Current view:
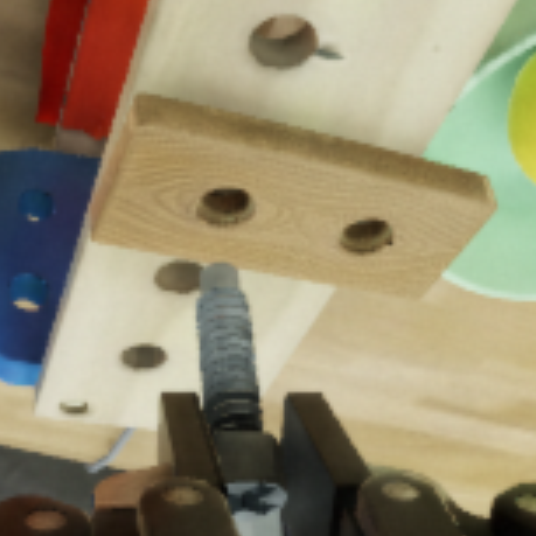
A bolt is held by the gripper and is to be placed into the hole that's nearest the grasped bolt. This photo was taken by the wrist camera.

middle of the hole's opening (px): (225, 208)
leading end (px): (218, 273)
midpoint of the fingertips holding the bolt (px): (237, 443)
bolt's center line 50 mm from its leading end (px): (239, 491)
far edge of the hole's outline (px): (227, 227)
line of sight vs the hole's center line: 49.1°
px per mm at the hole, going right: 4.5
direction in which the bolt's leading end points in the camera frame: [0.01, -0.79, 0.61]
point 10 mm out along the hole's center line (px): (229, 243)
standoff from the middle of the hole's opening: 19.5 mm
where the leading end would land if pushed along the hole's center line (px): (213, 203)
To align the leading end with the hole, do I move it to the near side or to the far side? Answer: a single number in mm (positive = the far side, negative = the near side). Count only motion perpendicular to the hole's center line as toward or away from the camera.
2.1
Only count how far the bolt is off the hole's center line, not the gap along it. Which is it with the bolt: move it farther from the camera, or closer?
Move it farther from the camera, 2.1 mm.
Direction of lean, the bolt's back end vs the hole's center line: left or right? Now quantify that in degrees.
right, 1.2°
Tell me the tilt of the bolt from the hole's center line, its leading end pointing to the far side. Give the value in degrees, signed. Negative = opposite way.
1.0
